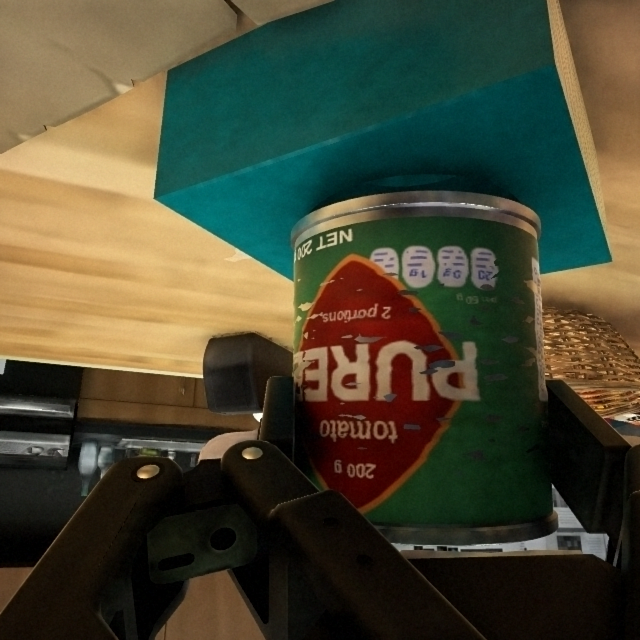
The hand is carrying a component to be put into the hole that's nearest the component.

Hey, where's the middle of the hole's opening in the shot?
(411, 233)
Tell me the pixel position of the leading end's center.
(411, 235)
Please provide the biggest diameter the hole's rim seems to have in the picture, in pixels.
225
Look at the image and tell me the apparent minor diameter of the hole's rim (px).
99
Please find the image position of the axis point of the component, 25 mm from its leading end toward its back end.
(413, 323)
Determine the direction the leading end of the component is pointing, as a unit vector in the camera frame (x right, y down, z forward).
[0.01, -0.99, 0.16]
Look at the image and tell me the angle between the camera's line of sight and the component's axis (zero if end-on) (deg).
73
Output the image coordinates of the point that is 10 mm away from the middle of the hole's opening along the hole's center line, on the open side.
(412, 262)
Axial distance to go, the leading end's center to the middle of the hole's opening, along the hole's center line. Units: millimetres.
9.6 mm
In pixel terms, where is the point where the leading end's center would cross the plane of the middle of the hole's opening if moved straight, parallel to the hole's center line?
(410, 204)
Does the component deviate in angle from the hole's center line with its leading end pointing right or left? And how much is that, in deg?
1° right
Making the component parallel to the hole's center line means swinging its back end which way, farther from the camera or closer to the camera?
Closer
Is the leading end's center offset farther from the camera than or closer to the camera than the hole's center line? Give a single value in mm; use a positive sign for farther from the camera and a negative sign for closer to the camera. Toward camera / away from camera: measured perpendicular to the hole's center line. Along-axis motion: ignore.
-18.6
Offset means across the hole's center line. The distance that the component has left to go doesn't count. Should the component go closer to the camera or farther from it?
Farther
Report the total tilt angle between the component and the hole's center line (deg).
9
